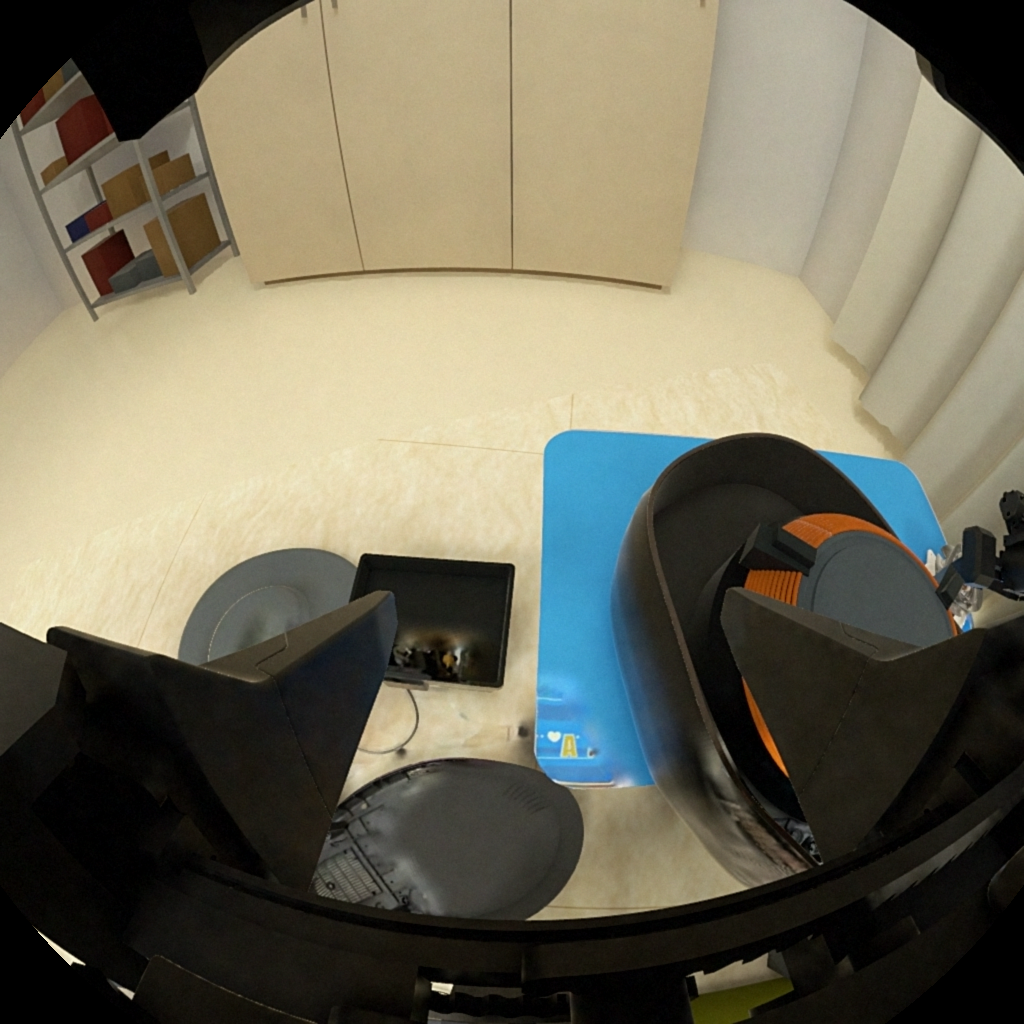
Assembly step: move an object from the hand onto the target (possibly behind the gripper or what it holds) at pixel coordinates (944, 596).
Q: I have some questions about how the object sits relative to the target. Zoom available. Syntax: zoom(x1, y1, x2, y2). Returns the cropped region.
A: zoom(874, 540, 1024, 690)
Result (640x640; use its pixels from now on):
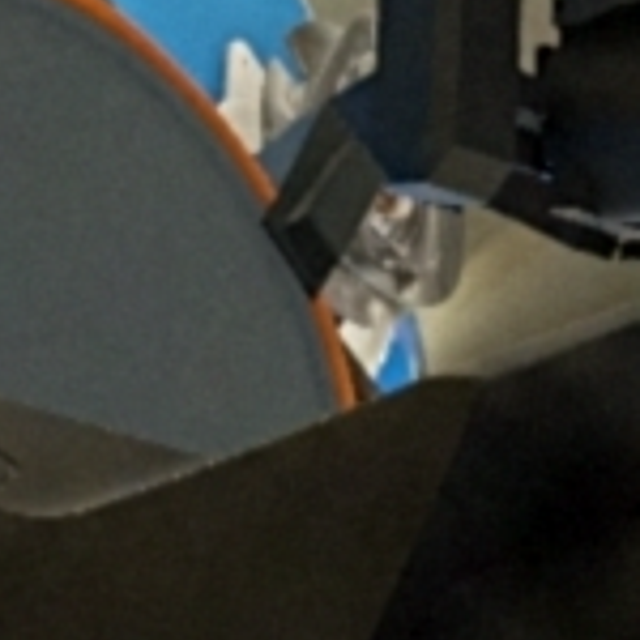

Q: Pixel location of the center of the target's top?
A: (302, 239)

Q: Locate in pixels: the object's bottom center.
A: (350, 172)

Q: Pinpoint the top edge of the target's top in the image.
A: (232, 95)

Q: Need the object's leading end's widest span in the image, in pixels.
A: 314 px

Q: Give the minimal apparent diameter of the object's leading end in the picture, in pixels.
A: 154 px

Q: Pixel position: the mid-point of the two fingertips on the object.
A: (365, 145)

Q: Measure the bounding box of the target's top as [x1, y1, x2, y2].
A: [202, 90, 392, 397]

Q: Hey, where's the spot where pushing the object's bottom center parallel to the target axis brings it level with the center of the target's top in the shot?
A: (293, 213)
